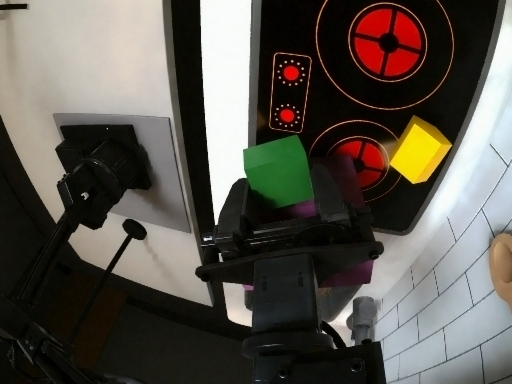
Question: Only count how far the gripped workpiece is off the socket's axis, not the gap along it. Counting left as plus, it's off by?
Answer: -6 mm
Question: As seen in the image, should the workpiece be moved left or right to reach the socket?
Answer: Left
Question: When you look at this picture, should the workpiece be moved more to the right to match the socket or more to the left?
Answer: left
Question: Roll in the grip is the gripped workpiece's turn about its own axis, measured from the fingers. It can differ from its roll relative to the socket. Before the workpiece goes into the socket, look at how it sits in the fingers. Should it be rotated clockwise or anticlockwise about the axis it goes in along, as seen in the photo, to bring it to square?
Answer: It should be rotated clockwise.
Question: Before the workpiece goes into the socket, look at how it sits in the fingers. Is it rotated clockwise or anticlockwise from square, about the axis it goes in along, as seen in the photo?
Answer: It's rotated anticlockwise from square.
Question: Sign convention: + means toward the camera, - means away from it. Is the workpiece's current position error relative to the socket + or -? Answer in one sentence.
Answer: The error is -.
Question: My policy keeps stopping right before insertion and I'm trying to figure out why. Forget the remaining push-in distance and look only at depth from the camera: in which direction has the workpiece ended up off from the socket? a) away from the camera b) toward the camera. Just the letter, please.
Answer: a
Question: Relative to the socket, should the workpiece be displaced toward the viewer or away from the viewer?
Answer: Toward the viewer
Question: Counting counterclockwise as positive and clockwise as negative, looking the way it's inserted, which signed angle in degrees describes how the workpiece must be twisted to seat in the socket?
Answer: -12.1°
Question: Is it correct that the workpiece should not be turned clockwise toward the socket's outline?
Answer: No
